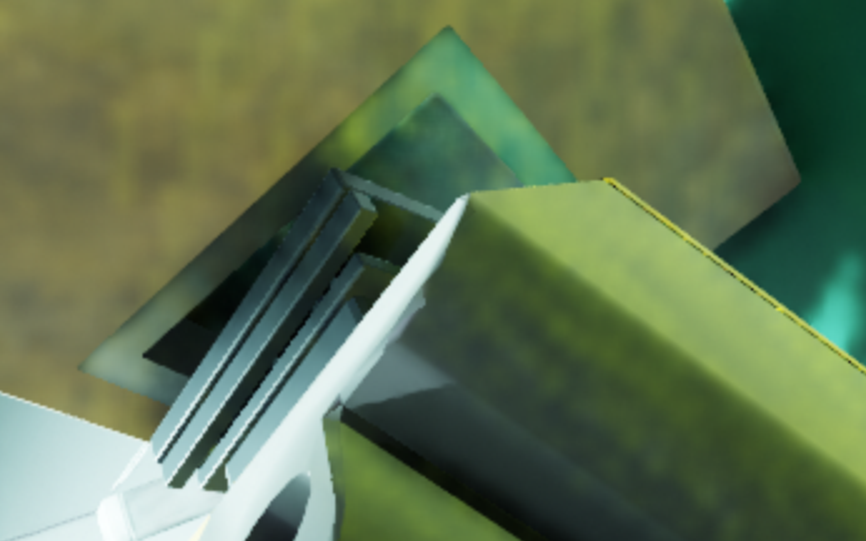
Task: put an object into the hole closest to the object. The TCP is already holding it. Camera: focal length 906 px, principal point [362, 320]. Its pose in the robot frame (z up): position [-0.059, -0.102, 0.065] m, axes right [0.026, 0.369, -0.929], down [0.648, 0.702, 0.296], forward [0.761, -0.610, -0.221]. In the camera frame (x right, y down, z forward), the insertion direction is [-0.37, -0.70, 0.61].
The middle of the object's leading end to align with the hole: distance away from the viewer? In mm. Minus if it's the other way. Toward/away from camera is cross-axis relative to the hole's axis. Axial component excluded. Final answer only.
-1.9
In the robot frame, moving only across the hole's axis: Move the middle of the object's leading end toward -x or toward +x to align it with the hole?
-x
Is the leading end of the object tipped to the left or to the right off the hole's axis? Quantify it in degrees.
1° right
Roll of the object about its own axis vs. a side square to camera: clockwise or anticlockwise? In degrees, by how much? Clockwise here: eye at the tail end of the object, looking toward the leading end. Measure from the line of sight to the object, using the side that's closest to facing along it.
36° anticlockwise
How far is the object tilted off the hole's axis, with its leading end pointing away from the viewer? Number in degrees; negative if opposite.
5
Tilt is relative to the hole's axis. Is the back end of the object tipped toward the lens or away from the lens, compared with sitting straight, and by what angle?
Toward the lens, 5°
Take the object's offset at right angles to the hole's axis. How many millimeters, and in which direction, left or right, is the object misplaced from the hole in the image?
4.3 mm, left
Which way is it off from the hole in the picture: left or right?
Left
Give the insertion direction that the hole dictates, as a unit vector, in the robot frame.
[0.00, -1.00, 0.00]
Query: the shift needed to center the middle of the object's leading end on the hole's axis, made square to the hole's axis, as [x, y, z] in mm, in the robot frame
[-3.1, 0.0, -3.5]
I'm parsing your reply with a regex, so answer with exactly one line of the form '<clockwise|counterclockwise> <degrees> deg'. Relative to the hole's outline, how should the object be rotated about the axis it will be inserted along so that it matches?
clockwise 16 deg
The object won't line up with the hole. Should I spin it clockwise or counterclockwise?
Spin it 16° clockwise.
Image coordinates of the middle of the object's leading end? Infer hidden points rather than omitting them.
[381, 354]
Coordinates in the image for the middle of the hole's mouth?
[394, 309]
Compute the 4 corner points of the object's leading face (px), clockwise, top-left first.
[331, 163], [600, 276], [415, 484], [147, 439]
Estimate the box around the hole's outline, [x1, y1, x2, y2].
[140, 89, 603, 455]
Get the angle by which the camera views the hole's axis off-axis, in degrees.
53
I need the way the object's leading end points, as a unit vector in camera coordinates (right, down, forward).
[-0.33, -0.65, 0.68]
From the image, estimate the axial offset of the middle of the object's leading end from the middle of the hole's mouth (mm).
4.1
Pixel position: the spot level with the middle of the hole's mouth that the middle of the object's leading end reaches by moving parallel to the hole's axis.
[370, 332]
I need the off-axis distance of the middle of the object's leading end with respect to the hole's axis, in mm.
4.7
